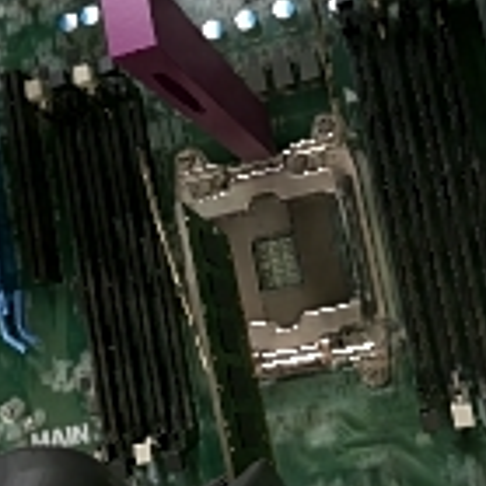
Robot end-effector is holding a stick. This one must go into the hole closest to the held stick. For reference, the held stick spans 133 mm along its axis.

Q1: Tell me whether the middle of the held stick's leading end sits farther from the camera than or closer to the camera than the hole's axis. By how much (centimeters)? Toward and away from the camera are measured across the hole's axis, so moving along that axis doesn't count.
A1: Can't tell exactly from this view: probably between 1.20 cm closer and 0.20 cm closer. A closer look or another angle would help.
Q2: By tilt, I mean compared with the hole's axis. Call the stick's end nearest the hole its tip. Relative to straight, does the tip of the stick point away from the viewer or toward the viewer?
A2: away
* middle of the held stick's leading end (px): (204, 220)
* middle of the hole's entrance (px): (182, 95)
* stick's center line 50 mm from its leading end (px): (244, 419)
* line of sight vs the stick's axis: 68 deg
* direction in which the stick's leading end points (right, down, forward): [-0.22, -0.94, 0.27]
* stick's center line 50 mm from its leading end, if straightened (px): (239, 419)
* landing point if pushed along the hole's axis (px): (180, 85)
